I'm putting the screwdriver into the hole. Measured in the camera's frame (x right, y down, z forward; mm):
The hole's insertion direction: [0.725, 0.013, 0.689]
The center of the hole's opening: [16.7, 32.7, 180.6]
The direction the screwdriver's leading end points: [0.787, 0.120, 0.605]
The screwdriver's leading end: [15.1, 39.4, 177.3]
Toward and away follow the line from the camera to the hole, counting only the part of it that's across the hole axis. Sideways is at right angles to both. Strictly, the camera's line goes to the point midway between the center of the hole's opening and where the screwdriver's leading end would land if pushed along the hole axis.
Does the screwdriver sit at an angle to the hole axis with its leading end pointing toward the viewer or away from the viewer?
Toward

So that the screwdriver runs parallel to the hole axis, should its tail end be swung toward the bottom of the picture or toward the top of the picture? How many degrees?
Down, 8°

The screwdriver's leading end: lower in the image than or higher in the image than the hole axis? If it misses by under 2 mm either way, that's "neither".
Lower
